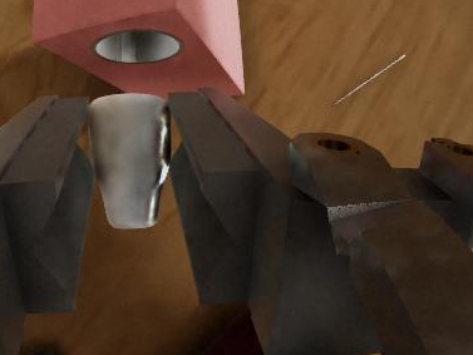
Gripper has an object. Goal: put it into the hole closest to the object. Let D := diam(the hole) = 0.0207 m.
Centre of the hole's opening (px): (137, 48)
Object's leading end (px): (128, 101)
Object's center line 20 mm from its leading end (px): (130, 184)
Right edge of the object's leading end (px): (169, 100)
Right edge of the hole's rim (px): (179, 47)
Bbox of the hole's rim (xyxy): [96, 31, 179, 62]
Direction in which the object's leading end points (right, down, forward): [-0.02, -0.99, -0.10]
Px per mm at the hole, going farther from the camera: 1.5
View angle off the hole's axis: 67°
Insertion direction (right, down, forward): [-0.03, -1.00, -0.06]
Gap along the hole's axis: 14.9 mm
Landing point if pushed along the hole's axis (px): (127, 44)
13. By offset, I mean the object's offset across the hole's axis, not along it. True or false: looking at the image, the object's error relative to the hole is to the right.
False
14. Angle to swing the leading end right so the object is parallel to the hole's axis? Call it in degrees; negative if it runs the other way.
0
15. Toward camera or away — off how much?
2.3 mm toward the camera.
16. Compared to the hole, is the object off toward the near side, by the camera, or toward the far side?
Toward the near side, 2.3 mm.
